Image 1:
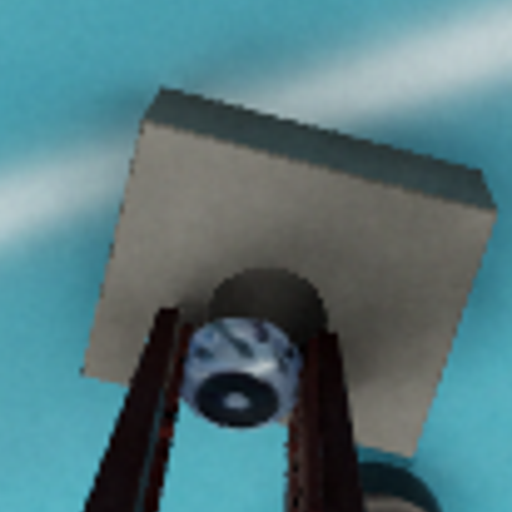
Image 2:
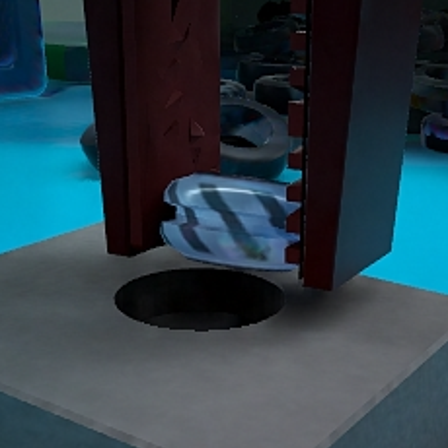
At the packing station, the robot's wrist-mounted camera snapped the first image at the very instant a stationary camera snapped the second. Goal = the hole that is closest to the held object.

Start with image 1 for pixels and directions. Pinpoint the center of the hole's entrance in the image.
(267, 321)
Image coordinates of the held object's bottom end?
(243, 348)
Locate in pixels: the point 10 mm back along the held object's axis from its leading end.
(238, 392)
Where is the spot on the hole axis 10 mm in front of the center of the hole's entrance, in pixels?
(263, 351)
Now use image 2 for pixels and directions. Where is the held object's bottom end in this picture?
(237, 264)
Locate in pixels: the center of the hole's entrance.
(200, 296)
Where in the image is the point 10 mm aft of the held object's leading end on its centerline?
(247, 193)
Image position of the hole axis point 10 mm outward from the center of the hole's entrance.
(200, 228)
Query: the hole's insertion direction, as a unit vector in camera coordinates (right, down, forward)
[-0.03, 0.93, 0.36]
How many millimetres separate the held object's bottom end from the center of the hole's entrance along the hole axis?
4.3 mm
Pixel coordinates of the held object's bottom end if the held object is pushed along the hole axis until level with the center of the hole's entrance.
(237, 292)
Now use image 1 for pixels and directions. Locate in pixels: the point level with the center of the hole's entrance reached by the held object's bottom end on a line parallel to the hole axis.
(245, 335)
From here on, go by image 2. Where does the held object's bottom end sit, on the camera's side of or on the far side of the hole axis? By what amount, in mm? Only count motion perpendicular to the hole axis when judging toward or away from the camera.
far side, 1.6 mm
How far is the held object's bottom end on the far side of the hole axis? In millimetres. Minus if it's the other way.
+1.6
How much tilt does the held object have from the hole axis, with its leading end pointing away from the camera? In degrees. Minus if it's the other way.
-15
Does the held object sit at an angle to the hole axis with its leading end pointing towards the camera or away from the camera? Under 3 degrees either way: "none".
towards
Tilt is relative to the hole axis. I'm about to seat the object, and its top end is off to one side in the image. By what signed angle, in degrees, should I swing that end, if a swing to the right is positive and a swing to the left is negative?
-7°
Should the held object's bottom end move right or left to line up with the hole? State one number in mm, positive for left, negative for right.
+5.2
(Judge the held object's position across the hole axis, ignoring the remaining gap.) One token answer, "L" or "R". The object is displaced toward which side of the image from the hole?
R
